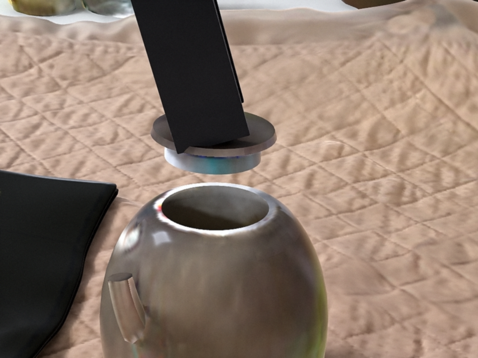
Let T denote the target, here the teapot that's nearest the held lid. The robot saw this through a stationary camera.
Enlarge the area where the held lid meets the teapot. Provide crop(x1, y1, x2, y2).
crop(90, 100, 320, 330)
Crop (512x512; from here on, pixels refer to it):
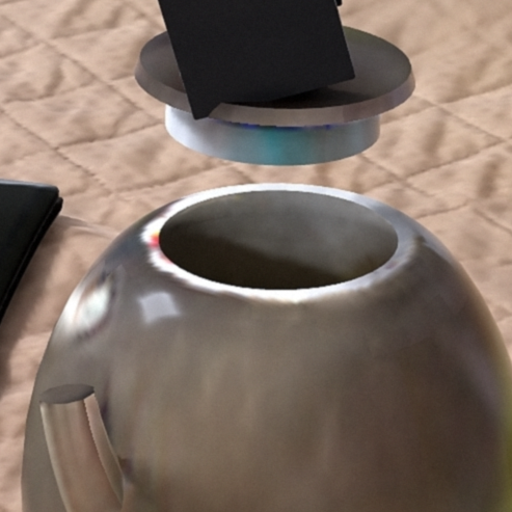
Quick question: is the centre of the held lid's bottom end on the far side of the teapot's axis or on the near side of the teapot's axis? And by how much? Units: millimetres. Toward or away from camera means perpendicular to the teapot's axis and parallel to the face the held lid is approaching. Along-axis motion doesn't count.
far side, 4 mm
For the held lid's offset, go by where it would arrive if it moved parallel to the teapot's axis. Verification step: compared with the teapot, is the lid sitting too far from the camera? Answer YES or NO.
YES
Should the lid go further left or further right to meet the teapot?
right
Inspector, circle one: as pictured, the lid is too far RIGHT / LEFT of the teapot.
Left
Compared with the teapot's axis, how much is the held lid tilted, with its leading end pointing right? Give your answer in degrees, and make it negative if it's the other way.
-2
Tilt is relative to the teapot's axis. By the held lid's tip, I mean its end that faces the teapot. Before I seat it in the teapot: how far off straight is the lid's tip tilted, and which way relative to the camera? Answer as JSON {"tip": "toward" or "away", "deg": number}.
{"tip": "toward", "deg": 2}
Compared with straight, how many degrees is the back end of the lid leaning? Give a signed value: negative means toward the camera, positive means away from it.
+2°
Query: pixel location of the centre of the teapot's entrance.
(278, 238)
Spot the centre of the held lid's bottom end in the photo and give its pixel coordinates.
(272, 125)
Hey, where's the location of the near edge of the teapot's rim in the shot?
(277, 290)
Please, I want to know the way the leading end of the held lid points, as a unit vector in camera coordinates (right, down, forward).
[-0.05, 0.93, 0.37]
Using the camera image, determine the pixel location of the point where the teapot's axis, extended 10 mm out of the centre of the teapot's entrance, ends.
(278, 182)
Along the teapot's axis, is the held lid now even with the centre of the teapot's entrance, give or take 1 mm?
no
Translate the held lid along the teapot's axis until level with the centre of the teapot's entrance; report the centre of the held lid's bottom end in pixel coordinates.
(271, 228)
